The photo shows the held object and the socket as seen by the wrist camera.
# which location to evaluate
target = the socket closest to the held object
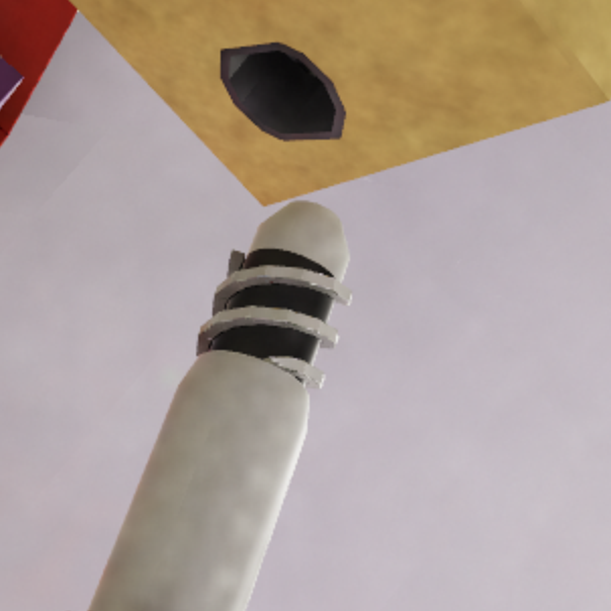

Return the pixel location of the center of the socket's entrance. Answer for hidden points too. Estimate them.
[280, 94]

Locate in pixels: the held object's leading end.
[313, 215]

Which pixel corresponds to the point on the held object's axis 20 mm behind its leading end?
[256, 370]

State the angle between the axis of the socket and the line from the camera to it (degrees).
55

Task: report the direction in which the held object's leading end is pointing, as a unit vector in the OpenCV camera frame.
[0.35, -0.86, 0.37]

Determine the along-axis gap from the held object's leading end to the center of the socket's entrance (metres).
0.0163

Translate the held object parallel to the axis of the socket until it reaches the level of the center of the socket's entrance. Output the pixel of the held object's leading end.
[381, 119]

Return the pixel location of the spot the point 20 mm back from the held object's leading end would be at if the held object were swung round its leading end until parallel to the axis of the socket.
[220, 348]

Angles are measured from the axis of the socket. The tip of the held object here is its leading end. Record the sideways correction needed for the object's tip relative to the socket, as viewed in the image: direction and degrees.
Right, 13°

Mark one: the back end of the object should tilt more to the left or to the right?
left

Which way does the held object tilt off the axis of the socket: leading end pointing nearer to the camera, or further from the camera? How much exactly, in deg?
0°

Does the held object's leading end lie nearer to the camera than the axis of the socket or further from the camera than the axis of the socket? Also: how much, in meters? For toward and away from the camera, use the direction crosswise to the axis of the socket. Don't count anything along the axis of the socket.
0.0079 m nearer

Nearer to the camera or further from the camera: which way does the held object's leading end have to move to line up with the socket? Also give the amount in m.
0.0079 m further
